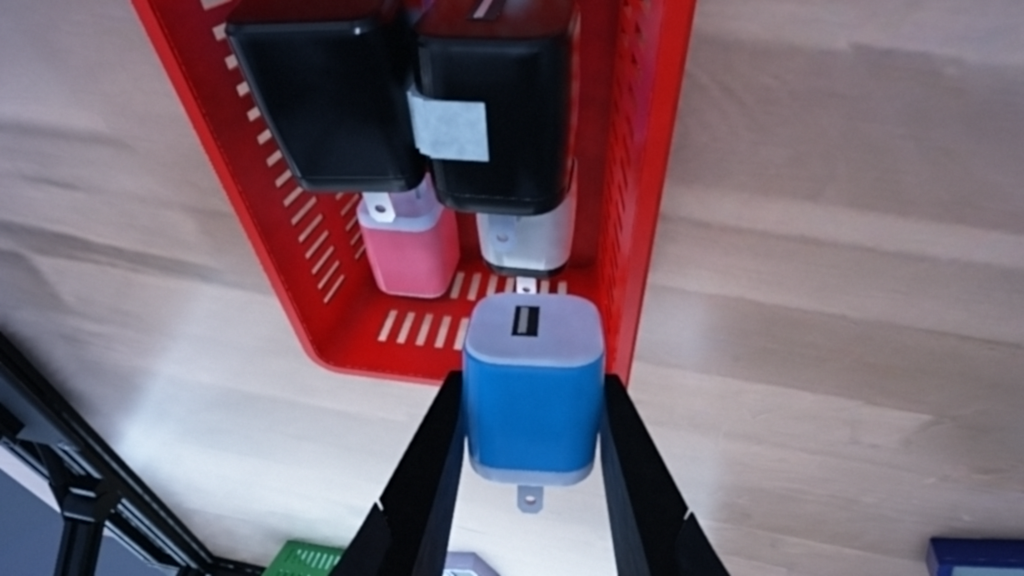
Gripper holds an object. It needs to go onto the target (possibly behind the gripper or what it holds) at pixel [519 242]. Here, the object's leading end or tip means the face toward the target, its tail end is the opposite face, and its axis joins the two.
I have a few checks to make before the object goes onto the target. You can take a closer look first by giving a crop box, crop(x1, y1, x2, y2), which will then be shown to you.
crop(380, 120, 760, 500)
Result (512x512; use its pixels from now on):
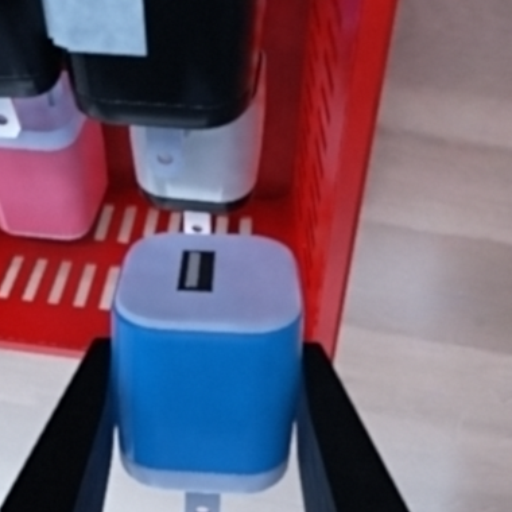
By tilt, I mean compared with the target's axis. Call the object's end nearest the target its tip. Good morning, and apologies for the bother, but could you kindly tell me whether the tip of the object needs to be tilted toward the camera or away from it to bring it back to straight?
Toward
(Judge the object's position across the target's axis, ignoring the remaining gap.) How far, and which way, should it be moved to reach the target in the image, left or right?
11 mm left
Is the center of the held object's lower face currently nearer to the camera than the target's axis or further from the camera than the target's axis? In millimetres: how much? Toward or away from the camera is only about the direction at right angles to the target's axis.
further, 2 mm
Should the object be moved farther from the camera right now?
No
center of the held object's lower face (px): (210, 306)
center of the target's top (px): (188, 165)
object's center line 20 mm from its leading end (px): (206, 373)
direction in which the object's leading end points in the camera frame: [0.08, -0.47, 0.88]
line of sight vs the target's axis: 42 degrees
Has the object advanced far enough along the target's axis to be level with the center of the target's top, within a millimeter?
no
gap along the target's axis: 36 mm
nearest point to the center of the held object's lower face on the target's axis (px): (156, 288)
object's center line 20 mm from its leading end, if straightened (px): (193, 396)
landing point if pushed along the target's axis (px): (234, 181)
